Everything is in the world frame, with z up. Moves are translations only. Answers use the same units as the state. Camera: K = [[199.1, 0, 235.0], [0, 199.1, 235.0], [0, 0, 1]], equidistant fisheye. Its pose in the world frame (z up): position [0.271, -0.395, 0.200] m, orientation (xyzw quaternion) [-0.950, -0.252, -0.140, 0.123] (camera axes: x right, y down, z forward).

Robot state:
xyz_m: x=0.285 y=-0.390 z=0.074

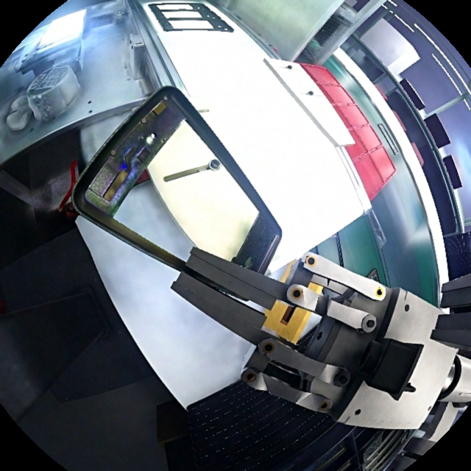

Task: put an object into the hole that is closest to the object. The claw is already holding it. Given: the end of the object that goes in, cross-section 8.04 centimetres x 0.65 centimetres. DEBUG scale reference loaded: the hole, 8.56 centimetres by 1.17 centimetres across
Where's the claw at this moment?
x=0.285 y=-0.390 z=0.074

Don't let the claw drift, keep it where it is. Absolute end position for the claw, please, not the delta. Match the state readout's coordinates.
x=0.285 y=-0.390 z=0.074
